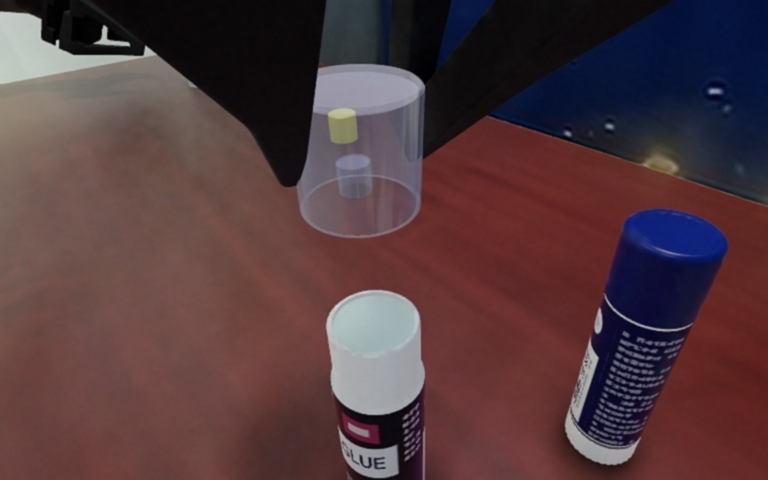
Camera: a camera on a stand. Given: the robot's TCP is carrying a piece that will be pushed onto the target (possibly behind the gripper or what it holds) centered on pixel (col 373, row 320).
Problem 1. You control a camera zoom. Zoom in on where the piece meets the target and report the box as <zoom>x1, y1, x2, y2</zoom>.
<zoom>220, 80, 620, 480</zoom>
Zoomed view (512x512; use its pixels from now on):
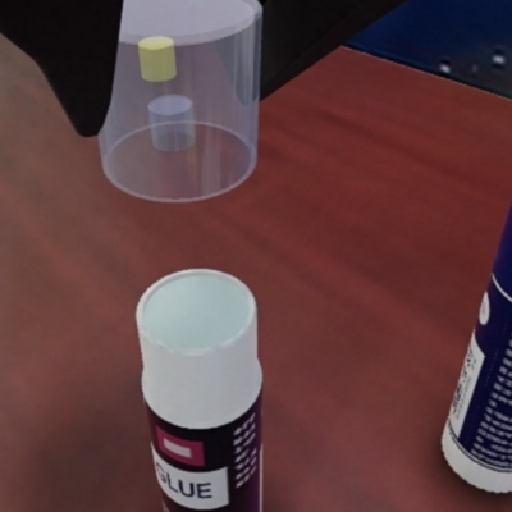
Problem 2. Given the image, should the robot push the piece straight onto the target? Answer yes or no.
No. Move the piece 1 mm to the right and 4 mm toward the viewer. Then push it straight on.
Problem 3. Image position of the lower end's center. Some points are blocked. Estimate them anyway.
[179, 157]
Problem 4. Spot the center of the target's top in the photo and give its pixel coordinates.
[196, 307]
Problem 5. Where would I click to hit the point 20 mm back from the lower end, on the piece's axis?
[173, 38]
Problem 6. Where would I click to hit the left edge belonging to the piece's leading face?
[102, 162]
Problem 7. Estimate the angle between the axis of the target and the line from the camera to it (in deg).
45°
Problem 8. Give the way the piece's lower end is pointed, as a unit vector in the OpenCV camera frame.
[0.02, 0.80, 0.59]
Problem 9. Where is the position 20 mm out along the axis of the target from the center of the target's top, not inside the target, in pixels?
[189, 220]
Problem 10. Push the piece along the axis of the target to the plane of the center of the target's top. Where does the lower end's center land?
[191, 292]
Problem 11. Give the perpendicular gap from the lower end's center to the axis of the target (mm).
4 mm
